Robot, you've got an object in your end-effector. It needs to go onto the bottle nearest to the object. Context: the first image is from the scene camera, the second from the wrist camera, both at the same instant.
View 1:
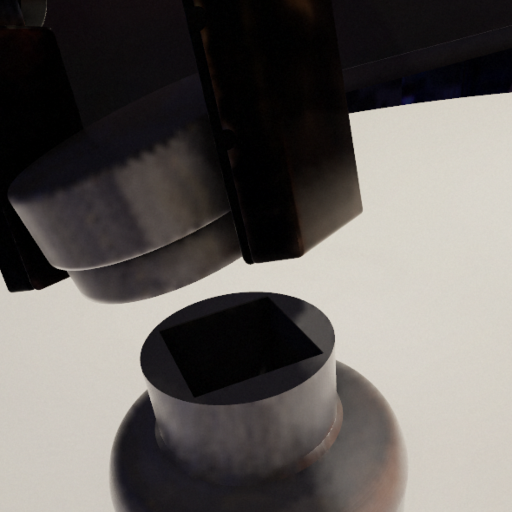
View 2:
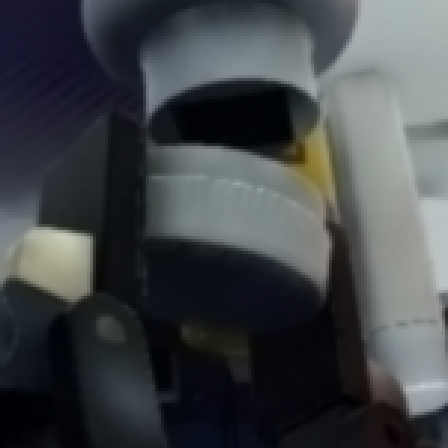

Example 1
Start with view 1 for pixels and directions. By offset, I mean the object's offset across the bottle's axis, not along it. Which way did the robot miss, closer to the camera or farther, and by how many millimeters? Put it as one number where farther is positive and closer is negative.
+5 mm
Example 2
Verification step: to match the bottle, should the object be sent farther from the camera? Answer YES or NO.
NO
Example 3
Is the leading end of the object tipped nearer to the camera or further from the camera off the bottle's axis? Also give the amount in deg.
1° nearer
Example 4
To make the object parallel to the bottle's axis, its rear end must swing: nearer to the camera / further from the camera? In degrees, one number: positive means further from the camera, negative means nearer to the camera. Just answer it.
-1
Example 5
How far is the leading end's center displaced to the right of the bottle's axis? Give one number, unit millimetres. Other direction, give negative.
-5
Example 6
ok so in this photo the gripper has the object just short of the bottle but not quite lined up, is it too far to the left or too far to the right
too far to the left
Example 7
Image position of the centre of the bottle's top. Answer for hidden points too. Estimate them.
[234, 340]
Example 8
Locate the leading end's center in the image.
[183, 232]
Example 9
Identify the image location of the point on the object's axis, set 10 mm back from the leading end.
[154, 170]
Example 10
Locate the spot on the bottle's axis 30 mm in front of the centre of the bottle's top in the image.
[205, 154]
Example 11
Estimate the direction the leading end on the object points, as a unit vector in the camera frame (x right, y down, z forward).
[0.40, 0.74, 0.54]
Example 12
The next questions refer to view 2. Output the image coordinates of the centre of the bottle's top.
[234, 124]
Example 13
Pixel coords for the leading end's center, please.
[218, 201]
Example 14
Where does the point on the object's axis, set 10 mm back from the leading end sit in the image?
[209, 253]
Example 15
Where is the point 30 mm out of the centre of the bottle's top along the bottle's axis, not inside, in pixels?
[250, 274]
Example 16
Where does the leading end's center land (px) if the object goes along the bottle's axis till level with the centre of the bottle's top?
[210, 111]
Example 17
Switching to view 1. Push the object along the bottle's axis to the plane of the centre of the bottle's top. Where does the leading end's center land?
[203, 330]
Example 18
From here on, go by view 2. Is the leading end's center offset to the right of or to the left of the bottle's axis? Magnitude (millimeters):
4 mm left
